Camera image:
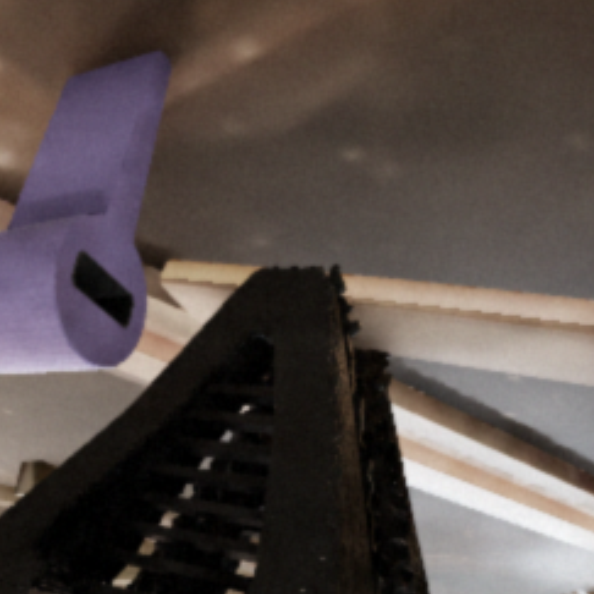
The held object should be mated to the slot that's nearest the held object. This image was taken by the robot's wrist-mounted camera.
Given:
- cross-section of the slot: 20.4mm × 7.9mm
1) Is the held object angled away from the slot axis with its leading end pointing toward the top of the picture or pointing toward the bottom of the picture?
up

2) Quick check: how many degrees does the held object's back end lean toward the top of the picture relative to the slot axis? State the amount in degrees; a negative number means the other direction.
-9

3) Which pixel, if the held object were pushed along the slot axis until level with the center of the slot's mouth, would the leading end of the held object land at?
(100, 303)

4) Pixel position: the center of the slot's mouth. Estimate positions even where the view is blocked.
(104, 290)

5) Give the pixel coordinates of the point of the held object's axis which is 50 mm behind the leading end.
(424, 322)

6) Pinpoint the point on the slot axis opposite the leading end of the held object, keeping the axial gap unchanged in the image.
(191, 280)

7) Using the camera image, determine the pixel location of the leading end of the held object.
(187, 294)

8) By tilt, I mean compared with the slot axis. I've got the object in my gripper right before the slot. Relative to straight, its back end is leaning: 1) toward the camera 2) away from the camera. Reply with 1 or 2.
1

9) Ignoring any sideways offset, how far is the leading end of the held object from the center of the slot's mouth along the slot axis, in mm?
21.6 mm

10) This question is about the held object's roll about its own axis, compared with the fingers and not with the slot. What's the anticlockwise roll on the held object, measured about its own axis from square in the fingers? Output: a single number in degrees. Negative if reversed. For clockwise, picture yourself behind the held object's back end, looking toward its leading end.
0

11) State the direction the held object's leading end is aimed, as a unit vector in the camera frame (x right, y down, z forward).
[-0.76, -0.13, 0.64]

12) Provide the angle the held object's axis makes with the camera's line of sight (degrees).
51 degrees

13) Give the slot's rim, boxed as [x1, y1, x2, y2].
[72, 249, 133, 328]

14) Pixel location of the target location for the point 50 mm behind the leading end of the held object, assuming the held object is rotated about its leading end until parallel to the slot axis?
(438, 270)
